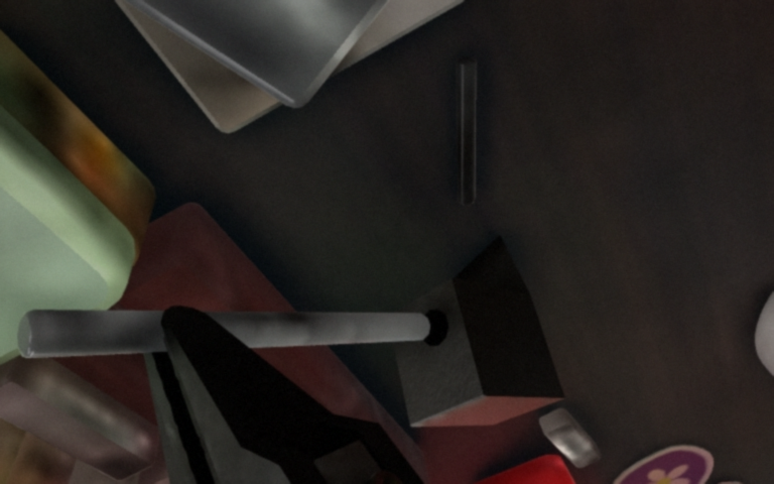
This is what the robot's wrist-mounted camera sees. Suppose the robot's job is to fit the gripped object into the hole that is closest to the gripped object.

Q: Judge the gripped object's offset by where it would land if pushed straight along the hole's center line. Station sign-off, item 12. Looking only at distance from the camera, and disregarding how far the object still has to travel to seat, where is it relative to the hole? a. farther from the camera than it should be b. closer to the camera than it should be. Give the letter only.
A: a
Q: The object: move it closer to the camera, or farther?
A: Closer
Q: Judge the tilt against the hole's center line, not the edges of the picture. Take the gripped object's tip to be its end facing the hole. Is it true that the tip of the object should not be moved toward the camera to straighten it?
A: No
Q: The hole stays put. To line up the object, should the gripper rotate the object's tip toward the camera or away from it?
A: Rotate the tip 6° toward the camera.
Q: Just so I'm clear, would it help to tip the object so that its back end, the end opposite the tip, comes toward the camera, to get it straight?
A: No
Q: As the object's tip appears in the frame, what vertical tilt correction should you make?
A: Tip tilted down
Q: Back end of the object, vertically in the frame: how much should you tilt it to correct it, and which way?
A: 5°, up
